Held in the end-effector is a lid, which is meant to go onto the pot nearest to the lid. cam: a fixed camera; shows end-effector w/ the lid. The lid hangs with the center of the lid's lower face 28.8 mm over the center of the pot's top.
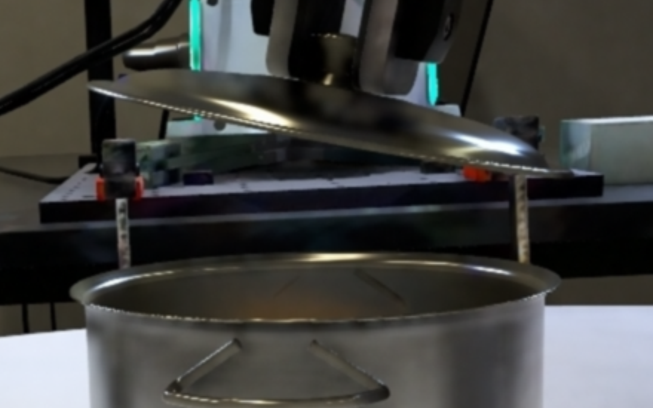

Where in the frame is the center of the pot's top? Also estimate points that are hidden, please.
[309, 280]
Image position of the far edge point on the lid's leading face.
[324, 121]
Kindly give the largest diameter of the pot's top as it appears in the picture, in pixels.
492
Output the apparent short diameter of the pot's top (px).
69
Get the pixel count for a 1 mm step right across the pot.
5.1
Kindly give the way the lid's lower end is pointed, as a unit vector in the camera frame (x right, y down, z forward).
[-0.17, 0.96, 0.23]
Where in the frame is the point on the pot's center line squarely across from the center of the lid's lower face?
[307, 132]
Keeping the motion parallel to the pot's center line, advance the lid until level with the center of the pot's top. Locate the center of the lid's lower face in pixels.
[327, 274]
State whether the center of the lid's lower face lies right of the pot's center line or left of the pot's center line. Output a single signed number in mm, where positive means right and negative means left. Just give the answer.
+3.6
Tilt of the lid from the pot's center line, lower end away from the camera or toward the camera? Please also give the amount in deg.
1° away
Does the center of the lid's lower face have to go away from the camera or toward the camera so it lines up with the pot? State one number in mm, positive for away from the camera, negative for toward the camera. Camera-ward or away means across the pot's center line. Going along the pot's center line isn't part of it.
-8.3
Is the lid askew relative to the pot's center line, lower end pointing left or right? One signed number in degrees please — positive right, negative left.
-12
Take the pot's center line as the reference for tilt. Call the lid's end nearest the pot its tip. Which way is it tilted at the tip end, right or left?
left
